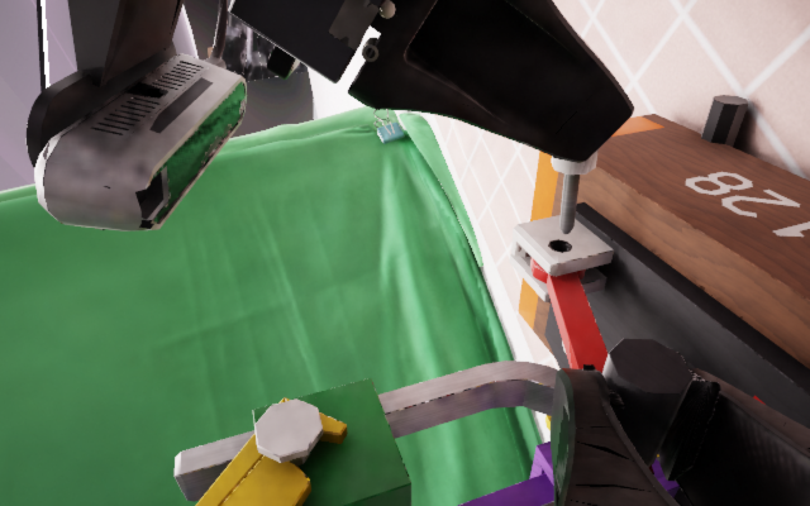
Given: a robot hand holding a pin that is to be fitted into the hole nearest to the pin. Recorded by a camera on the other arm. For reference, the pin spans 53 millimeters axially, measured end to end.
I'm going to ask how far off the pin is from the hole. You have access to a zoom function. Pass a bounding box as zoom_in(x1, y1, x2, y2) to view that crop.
zoom_in(490, 140, 630, 280)
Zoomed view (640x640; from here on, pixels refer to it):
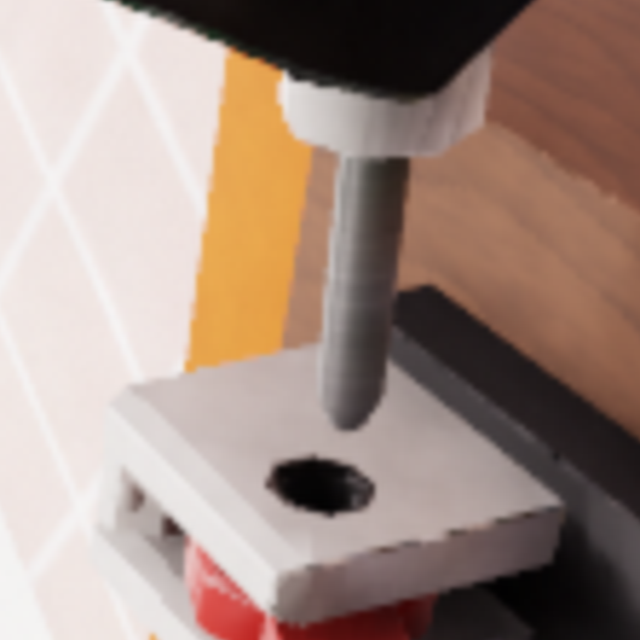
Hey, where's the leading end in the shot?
[346, 424]
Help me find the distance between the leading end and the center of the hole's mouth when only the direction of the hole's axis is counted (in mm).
4 mm
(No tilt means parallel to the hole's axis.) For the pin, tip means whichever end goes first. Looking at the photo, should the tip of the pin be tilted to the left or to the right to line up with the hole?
To the left.
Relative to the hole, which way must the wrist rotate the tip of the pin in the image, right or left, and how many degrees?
Left, 3.5 degrees
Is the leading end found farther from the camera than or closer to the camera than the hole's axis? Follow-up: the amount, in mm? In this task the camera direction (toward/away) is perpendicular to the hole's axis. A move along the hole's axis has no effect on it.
farther, 3 mm
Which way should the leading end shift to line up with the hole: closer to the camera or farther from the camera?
closer
